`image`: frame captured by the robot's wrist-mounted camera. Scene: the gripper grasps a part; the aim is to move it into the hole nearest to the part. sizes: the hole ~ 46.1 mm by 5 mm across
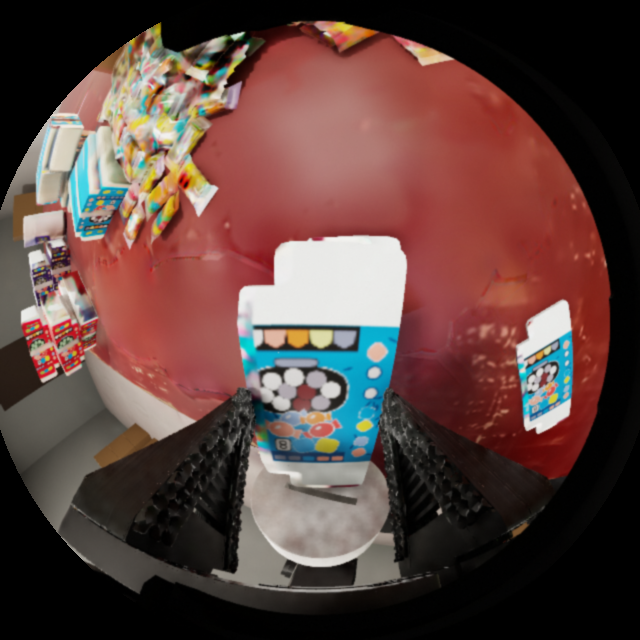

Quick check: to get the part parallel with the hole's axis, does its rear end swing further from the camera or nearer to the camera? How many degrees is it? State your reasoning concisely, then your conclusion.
If it were straight, the part would be seen about 29° from end-on
It's seen about 30° from end-on
Its rear end leans 30 - 29 = 1° further from the camera, so its leading end points nearer to the camera
Answer: Nearer, 1 degree
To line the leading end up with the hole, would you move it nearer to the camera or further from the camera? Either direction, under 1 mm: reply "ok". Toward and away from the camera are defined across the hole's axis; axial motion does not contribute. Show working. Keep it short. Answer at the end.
Leading end at (327, 485), hole at (320, 494)
Gap along the axis ≈ 2.6 mm
Pushed straight in, it lands at (327, 487)
Its miss has a component of 6.5 px further from the camera
Scale that way ≈ 1.3 px/mm
Offset = 6.5 / 1.3 = 5.0 mm
Answer: Nearer
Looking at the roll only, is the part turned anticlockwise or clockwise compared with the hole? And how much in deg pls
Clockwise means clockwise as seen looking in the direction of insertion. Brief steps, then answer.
Across its leading end, its midline runs from (294, 484) to (358, 484)
Matched to the hole, that would run from (296, 477) to (358, 492)
So it's rolled about 18° anticlockwise
Answer: Anticlockwise, 18 degrees
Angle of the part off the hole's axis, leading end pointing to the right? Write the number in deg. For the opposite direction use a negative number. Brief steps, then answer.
Leading end at (327, 485)
50 mm back along its center line: (331, 435)
If it were straight, that would be at (327, 436)
The difference has a component of 4.5 px to the right
At about 2.08 px/mm, that's 4.5 / 2.08 = 2.2 mm
Its rear end leans asin(2.2 / 50) = 3° that way, so its leading end points to the left
Answer: -3
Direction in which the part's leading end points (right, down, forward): [-0.03, 0.94, 0.33]
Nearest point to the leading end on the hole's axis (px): (320, 492)
